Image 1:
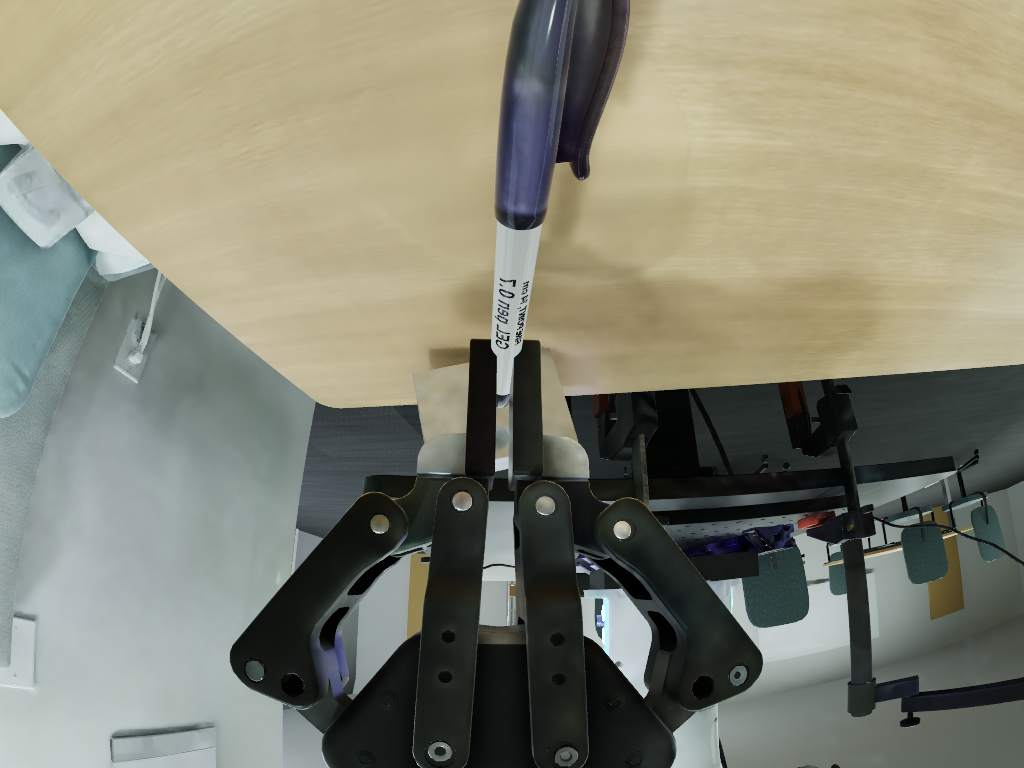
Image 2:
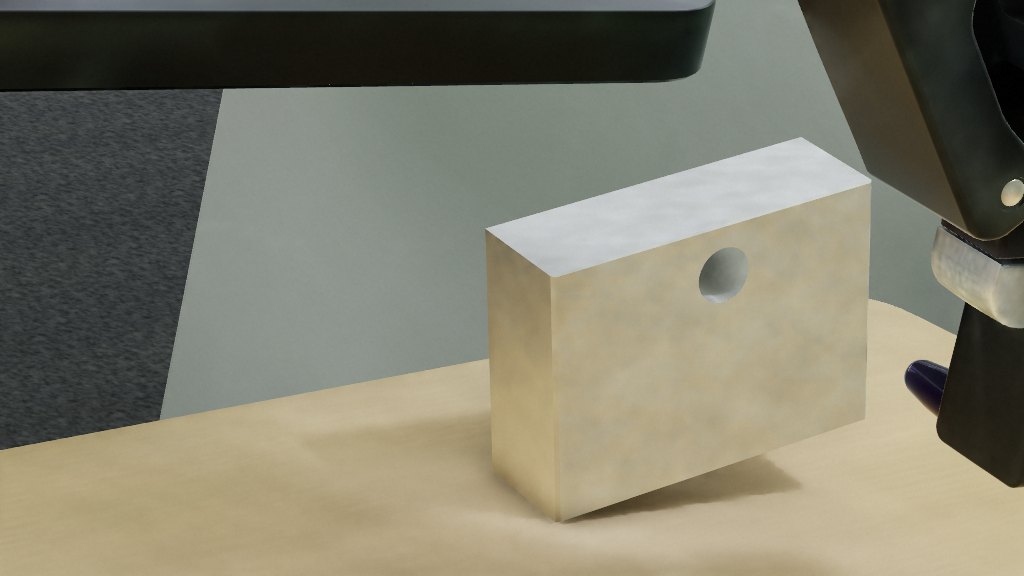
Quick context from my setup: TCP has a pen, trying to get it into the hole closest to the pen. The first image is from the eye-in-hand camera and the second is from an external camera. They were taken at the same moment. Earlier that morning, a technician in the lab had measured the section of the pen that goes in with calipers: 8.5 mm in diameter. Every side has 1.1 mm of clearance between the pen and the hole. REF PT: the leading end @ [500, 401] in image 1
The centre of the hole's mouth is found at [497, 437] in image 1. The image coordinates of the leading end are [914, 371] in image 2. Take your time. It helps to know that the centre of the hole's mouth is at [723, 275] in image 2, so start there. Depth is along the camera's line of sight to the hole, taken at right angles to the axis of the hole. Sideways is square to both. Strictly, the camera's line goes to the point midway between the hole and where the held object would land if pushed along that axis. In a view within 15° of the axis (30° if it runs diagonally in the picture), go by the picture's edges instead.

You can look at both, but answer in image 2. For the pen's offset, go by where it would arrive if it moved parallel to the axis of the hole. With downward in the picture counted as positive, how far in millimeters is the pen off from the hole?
-4.4 mm
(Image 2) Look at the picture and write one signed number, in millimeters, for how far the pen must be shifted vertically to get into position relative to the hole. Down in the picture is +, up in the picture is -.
+4.4 mm
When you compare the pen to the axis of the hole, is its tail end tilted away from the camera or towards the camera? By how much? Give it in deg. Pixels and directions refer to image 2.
Towards, 1 degree
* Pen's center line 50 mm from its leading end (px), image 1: [509, 322]
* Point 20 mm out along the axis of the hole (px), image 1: [498, 422]
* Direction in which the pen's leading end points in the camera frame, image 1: [-0.07, 0.42, 0.91]
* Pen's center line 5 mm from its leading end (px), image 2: [932, 384]
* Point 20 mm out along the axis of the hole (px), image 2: [789, 319]
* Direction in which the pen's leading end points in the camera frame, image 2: [-0.51, -0.39, 0.77]
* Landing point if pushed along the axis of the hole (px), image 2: [730, 249]
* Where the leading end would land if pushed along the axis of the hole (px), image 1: [496, 447]
